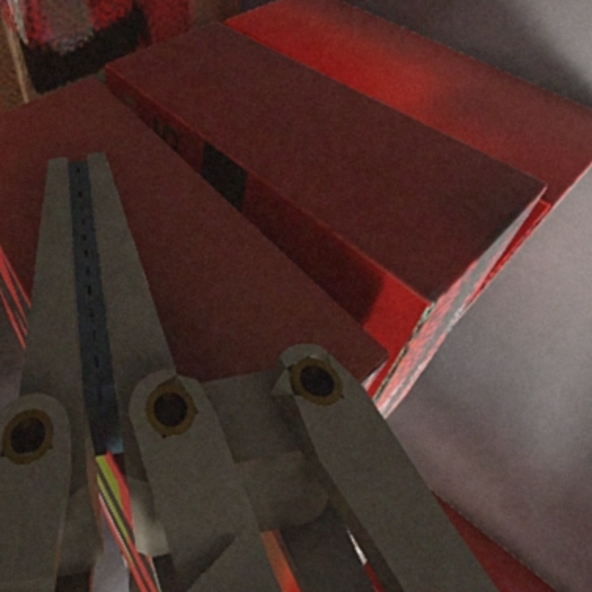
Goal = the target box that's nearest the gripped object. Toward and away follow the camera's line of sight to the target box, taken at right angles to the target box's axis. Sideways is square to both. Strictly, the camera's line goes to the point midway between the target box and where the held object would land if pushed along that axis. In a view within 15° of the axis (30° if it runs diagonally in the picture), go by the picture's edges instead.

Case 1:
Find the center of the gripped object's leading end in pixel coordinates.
(191, 287)

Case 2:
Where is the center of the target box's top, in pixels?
(206, 276)

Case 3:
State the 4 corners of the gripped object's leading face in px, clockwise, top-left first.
(94, 74), (393, 353), (290, 505), (113, 262)

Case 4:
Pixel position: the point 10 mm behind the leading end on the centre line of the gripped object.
(168, 302)

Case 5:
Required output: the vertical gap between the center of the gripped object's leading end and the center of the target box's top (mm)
5 mm

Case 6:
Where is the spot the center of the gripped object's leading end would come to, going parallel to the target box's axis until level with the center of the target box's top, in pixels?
(201, 280)

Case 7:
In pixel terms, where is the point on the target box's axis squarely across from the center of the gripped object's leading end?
(196, 283)

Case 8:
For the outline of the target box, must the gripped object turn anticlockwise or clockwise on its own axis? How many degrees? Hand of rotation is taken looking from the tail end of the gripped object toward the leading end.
Anticlockwise, 2°

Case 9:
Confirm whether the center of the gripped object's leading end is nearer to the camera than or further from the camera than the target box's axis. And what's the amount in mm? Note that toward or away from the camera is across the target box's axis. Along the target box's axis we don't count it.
Further, 6 mm

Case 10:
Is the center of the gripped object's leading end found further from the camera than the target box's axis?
Yes

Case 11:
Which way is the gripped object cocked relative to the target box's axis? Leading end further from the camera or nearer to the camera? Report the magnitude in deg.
Nearer, 3°

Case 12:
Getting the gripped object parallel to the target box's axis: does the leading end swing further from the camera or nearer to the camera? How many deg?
Further, 3°

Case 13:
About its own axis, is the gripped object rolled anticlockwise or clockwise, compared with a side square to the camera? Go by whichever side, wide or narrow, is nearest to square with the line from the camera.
Anticlockwise

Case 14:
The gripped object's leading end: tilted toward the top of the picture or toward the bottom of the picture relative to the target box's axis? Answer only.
Down

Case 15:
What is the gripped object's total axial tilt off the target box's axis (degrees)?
3°
